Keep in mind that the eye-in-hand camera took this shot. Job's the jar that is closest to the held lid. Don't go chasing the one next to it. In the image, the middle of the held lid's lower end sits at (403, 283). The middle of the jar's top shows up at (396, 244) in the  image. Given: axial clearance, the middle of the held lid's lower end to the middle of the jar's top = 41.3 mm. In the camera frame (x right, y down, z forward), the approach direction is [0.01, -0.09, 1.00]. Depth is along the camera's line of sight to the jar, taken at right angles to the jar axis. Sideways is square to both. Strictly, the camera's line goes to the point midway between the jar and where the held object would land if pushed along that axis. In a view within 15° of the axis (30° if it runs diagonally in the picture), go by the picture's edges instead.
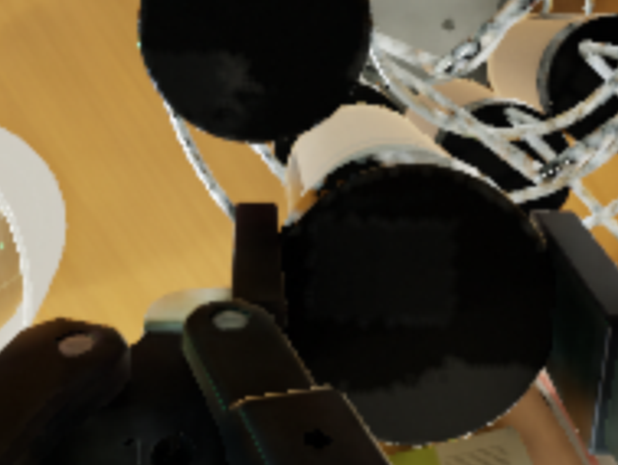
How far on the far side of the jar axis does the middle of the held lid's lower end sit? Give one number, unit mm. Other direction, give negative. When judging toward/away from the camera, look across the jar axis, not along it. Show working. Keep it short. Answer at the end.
Leading end at (403, 283), jar at (396, 244)
Gap along the axis ≈ 41.3 mm
Pushed straight on, it lands at (374, 222)
Its miss has a component of 28.6 px nearer to the camera
Scale that way ≈ 4.68 px/mm
Offset = 28.6 / 4.68 = 6.1 mm
=> -6.1

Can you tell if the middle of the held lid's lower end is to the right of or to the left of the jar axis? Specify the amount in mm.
left, 2.1 mm

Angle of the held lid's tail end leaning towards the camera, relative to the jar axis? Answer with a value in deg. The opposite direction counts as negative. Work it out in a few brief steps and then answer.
Leading end at (403, 283)
10 mm back along its center line: (412, 302)
If it were straight, that would be at (412, 302)
The difference has a component of 0.2 px nearer to the camera
At about 6.2 px/mm, that's 0.2 / 6.2 = 0.0 mm
Its tail end leans asin(0.0 / 10) = 0° that way
=> 0

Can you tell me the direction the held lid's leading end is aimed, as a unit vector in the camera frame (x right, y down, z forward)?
[0.02, -0.08, 1.00]
